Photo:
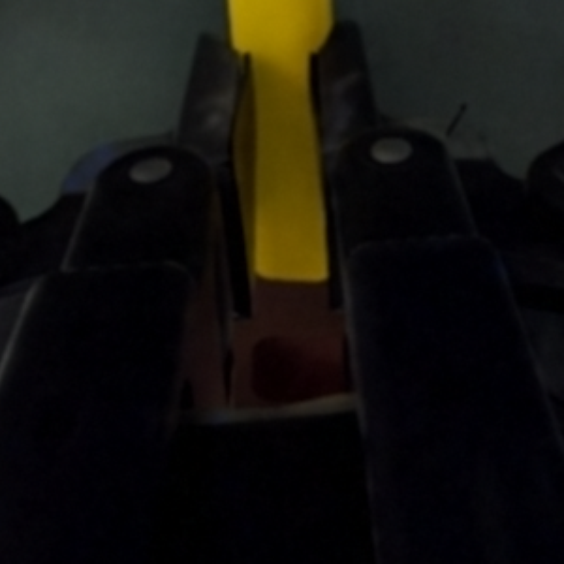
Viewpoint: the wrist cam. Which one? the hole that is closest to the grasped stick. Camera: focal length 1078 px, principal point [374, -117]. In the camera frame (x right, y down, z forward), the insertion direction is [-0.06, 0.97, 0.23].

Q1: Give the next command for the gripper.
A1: Swing the grasped stick's back end 6° to the right, pivoting on its leading end. Roll it 14° anticlockwise, as seen from its back end. Move the grasped stick 0.9 mm to the right and 5.3 mm toward the viewer. Then guide it straight in.
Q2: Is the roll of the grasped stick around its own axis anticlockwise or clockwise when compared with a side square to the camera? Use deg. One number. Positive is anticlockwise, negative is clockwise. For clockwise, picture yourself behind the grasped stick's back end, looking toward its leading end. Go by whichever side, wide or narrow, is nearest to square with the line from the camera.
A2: -15
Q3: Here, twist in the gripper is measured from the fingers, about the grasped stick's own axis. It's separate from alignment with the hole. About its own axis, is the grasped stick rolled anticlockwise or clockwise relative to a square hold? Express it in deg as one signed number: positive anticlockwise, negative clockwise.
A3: -13
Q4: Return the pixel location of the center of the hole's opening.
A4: [300, 367]
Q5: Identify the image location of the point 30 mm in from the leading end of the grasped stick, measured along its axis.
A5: [285, 69]
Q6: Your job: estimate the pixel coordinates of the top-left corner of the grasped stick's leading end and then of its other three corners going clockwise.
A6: [270, 237], [345, 241], [331, 289], [251, 284]
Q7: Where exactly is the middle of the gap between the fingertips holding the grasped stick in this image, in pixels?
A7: [281, 88]
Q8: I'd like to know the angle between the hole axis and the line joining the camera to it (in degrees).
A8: 52°
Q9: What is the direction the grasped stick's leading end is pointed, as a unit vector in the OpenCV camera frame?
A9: [0.04, 0.96, 0.26]
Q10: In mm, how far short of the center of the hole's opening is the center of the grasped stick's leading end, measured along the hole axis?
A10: 13.1 mm
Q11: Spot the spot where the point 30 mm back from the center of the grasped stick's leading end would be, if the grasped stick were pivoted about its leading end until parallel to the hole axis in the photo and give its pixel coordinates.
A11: [308, 66]
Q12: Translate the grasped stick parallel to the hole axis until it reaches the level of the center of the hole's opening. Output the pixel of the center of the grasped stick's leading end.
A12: [295, 342]
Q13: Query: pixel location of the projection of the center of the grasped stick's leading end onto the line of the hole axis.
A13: [304, 284]
